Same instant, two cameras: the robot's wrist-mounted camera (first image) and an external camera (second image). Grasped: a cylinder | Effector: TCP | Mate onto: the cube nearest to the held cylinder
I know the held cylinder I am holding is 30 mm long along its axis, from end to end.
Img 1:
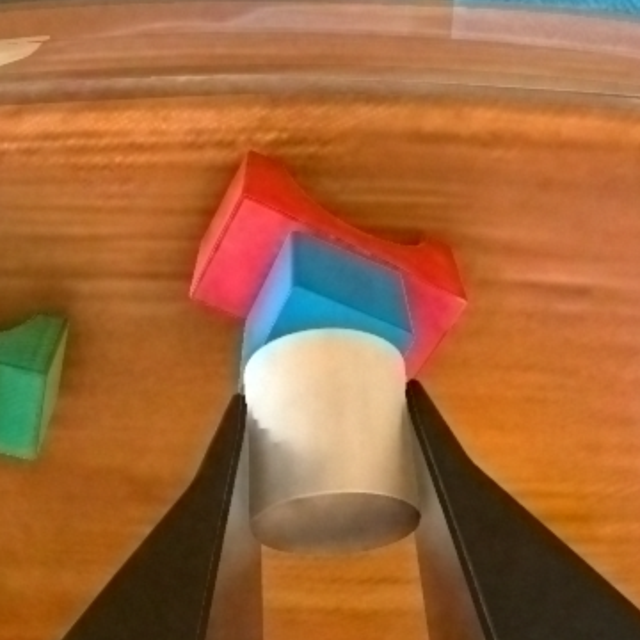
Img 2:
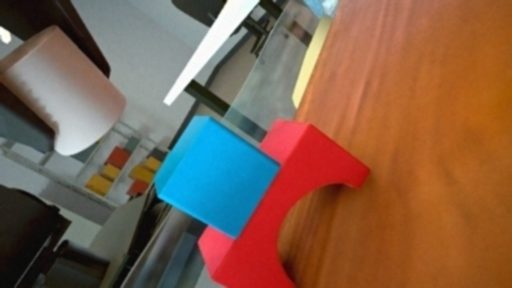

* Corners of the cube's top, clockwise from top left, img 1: (293, 283), (418, 335), (354, 438), (236, 393)
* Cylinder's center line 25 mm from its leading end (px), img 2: (30, 67)

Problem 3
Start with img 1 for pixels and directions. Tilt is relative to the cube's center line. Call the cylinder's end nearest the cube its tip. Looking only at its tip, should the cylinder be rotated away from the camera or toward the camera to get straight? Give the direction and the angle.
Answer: Away from the camera, 26°

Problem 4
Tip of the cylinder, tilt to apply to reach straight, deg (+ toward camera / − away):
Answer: -26°
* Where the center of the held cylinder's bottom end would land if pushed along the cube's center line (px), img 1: (321, 297)
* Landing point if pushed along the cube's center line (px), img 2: (162, 164)
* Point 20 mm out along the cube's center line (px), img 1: (328, 420)
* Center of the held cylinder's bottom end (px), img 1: (324, 370)
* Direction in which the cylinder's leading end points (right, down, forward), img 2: [0.45, 0.64, 0.63]
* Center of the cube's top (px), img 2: (178, 150)

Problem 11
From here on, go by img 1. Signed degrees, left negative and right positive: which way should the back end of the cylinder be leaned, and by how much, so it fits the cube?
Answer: -2°
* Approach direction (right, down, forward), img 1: [-0.04, -0.61, 0.79]
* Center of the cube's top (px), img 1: (325, 364)
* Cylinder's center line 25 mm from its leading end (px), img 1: (333, 500)

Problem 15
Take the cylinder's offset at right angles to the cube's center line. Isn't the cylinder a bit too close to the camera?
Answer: Yes

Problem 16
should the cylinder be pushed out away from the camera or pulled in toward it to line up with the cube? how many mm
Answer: pushed out away from the camera, 16 mm
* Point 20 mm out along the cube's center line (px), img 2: (124, 117)
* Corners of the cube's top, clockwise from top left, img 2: (194, 115), (211, 115), (157, 198), (152, 178)
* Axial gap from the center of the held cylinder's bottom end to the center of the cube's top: 2.8 cm
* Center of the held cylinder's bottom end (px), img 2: (93, 123)

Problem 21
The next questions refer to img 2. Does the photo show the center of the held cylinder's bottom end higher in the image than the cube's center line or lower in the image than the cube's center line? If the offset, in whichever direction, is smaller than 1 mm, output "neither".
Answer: Lower

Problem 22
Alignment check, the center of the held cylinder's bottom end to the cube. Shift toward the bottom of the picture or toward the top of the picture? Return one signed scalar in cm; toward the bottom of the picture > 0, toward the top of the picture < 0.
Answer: -0.7

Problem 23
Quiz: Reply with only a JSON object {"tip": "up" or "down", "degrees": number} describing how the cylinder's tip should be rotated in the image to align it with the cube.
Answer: {"tip": "up", "degrees": 12}

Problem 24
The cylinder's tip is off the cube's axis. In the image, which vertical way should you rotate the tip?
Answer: Up
